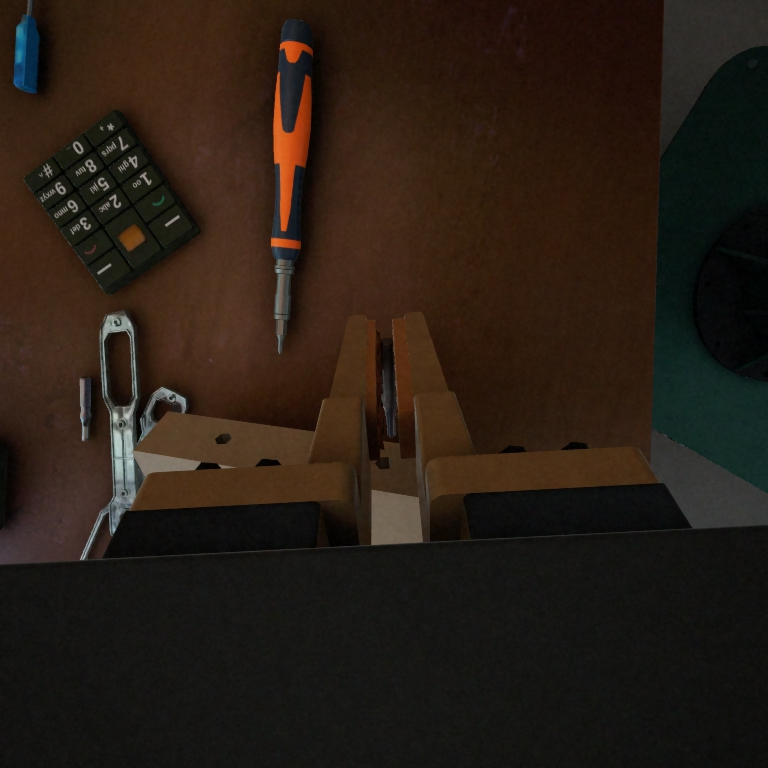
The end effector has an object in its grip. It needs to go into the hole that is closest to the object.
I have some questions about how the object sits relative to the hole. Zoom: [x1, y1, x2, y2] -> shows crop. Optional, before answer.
[280, 280, 570, 570]
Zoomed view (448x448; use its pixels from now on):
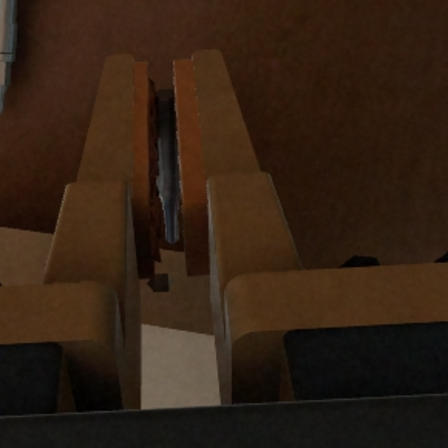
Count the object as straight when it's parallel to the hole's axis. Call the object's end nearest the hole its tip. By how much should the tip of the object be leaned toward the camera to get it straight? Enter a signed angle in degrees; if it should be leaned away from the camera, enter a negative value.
-8°
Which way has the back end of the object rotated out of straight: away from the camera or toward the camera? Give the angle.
Away from the camera, 8°
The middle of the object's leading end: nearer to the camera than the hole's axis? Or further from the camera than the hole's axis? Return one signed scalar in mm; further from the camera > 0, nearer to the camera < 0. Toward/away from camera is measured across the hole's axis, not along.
-10.1
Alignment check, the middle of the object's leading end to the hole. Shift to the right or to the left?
left
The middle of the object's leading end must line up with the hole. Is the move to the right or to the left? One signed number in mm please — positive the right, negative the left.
-2.7
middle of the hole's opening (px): (161, 282)
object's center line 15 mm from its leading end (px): (168, 166)
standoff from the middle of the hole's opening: 21.1 mm
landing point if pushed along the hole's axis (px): (178, 320)
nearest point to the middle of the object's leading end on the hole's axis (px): (154, 203)
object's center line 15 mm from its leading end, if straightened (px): (167, 173)
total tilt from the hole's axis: 8 deg
